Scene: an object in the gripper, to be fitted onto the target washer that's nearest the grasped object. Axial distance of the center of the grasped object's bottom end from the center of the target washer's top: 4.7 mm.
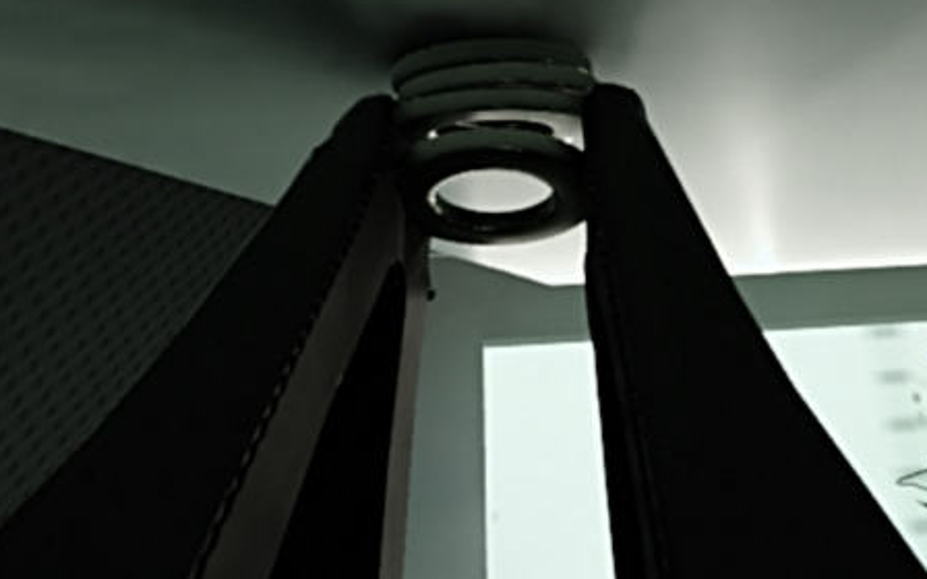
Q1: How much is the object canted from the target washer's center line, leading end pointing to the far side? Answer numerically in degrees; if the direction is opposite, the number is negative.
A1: 20
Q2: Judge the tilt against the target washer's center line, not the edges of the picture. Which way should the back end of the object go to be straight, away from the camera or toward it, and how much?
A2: Away from the camera, 20 degrees.
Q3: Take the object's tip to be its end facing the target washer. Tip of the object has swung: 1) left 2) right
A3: 2
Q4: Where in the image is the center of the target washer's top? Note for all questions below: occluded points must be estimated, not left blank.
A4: x=494, y=134
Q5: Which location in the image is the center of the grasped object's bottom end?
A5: x=494, y=183
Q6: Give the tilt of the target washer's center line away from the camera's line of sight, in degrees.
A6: 78°
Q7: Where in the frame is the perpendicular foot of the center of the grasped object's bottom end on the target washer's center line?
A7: x=495, y=184
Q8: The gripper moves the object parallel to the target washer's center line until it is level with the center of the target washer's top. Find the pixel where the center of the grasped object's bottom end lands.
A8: x=493, y=133
